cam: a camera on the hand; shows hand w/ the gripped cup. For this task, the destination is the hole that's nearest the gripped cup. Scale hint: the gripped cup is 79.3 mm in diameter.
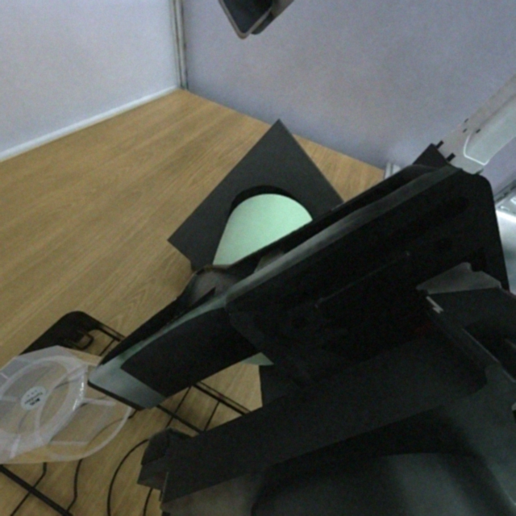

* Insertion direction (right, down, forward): [0.11, -0.46, 0.88]
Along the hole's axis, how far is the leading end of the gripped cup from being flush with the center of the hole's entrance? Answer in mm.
Can't tell exactly from this far: roughly 2 to 25 mm. A closer look would help.
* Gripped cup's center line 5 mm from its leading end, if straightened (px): x=269, y=238
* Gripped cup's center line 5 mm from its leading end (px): x=269, y=239
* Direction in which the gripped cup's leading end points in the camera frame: [0.14, -0.61, 0.78]
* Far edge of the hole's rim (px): x=256, y=265
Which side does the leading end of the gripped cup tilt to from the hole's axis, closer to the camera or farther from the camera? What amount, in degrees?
Closer, 10°
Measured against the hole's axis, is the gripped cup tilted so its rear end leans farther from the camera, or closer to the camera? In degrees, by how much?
Farther, 10°
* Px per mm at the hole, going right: 1.0
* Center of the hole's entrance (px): x=263, y=229
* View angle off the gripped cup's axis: 33°
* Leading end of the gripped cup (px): x=269, y=236
